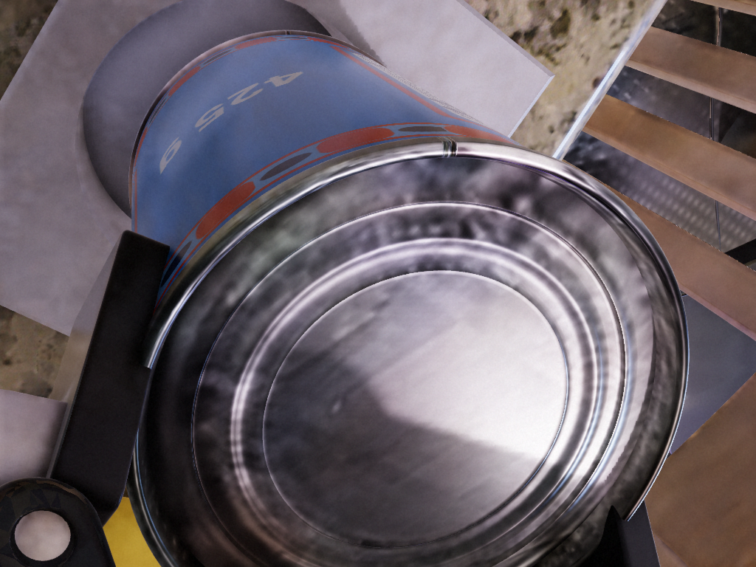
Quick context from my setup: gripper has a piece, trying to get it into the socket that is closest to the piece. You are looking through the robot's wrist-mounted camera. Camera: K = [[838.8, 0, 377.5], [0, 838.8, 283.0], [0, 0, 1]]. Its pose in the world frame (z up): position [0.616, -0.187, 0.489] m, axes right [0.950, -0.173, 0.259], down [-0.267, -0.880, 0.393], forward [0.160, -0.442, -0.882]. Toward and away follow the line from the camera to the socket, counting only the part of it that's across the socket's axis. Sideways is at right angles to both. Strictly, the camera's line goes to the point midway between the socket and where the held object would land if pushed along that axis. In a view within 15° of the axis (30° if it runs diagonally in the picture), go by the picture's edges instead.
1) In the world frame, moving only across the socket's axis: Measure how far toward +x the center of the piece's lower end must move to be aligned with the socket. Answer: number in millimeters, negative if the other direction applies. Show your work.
Move to the right ≈ -6.7 mm, along [0.98, 0.22, 0.00]
Move further from the camera ≈ -10.6 mm, along [0.22, -0.98, 0.00]
x: -6.7 × 0.98 + -10.6 × 0.22 = -8.9 mm
=> -8.9
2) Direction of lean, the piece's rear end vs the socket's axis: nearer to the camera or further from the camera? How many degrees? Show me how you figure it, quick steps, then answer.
If it were straight, the piece would be seen about 19° from end-on
It's seen about 19° from end-on
Its rear end leans 19 - 19 = 0°
=> 0°
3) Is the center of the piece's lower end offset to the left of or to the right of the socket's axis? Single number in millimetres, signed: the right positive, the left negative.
6.7
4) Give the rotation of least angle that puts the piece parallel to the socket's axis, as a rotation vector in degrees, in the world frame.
[1, 0, 0]
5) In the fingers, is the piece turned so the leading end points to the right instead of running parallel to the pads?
no
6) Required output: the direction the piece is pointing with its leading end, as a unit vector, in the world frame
[0.00, -0.01, -1.00]
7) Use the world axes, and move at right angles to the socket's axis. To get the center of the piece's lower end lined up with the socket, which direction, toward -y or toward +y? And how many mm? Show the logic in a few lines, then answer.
Move to the right ≈ -6.7 mm, along [0.98, 0.22, 0.00]
Move further from the camera ≈ -10.6 mm, along [0.22, -0.98, 0.00]
y: -6.7 × 0.22 + -10.6 × -0.98 = 8.9 mm
=> +y, 8.9 mm
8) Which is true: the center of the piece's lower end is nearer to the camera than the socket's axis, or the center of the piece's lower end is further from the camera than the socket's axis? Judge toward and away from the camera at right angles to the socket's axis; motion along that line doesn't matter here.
further
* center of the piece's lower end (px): (287, 187)
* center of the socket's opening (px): (241, 157)
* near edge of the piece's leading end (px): (216, 45)
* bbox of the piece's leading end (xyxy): [129, 29, 432, 325]
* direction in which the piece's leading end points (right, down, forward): [-0.26, -0.38, 0.89]
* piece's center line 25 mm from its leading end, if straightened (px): (306, 221)
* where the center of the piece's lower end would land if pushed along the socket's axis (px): (284, 182)
